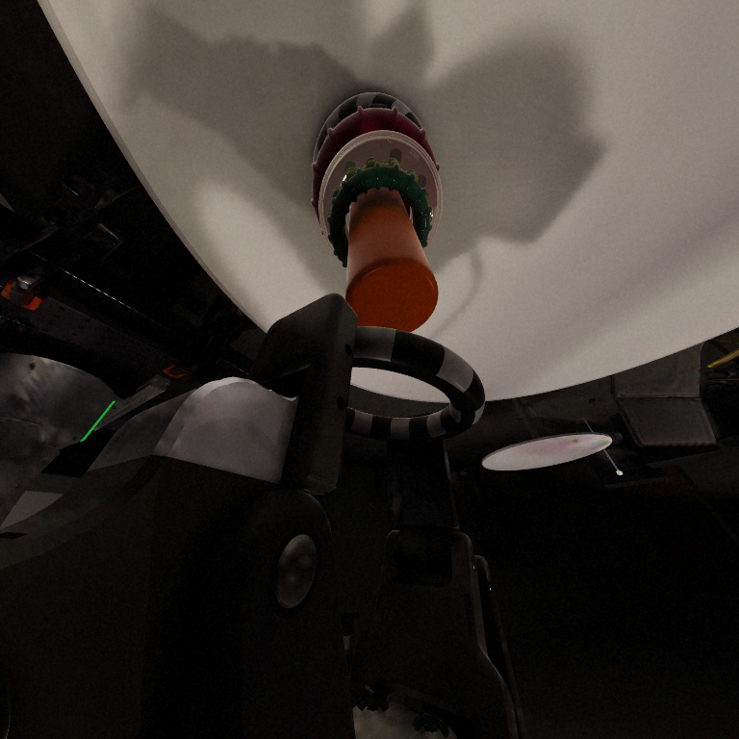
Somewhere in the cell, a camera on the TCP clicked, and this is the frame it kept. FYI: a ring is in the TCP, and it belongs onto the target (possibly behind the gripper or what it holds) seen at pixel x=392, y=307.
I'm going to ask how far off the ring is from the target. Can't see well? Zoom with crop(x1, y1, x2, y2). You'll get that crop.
crop(220, 230, 480, 490)
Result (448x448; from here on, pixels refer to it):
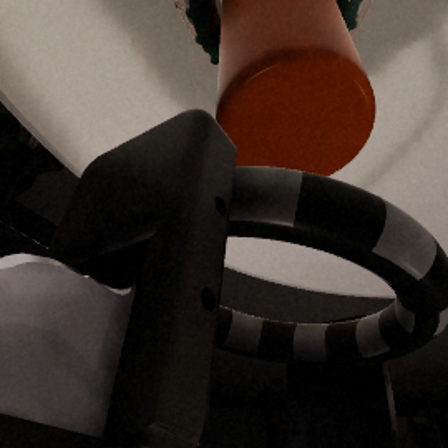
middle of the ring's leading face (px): [277, 269]
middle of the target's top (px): [296, 133]
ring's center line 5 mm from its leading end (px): [273, 293]
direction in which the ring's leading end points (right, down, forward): [0.18, -0.82, 0.55]
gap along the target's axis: 40 mm
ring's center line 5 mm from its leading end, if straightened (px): [279, 292]
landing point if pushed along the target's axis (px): [265, 136]
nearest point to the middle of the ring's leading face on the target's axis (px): [318, 265]
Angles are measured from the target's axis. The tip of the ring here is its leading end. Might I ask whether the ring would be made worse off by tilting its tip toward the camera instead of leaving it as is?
Yes
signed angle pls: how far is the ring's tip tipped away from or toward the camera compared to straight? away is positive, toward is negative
-1.9°
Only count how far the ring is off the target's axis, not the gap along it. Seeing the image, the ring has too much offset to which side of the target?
The left
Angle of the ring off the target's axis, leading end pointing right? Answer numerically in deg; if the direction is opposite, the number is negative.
+13.1
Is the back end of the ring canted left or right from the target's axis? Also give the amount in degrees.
13.1 deg left
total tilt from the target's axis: 13.2 deg
